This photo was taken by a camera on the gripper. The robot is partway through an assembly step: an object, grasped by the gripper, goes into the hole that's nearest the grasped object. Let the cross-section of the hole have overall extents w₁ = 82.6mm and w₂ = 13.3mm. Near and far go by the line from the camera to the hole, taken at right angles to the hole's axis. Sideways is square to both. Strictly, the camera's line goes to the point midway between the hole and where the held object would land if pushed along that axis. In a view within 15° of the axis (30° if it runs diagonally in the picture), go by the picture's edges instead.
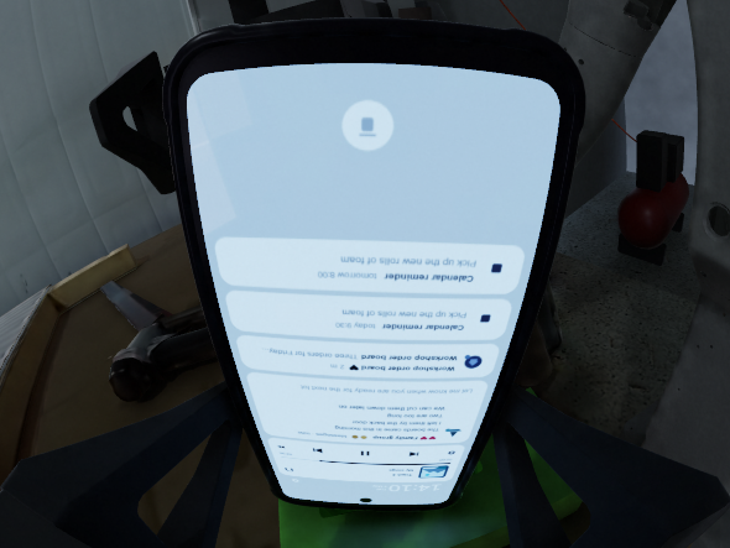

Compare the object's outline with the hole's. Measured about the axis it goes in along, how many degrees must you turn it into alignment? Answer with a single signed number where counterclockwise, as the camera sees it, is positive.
+13 degrees
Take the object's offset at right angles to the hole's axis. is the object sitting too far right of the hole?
no
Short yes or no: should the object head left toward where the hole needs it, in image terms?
No
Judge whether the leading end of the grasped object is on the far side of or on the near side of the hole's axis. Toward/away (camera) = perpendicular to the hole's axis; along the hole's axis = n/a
near side
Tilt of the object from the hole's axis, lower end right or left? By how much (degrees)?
left, 13°
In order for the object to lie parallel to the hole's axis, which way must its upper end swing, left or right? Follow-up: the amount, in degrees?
left, 13°
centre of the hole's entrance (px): [399, 487]
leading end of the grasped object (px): [366, 501]
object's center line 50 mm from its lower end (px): [366, 448]
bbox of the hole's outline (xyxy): [317, 449, 484, 518]
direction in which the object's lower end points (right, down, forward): [-0.02, 0.89, 0.45]
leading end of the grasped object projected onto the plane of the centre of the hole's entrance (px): [371, 508]
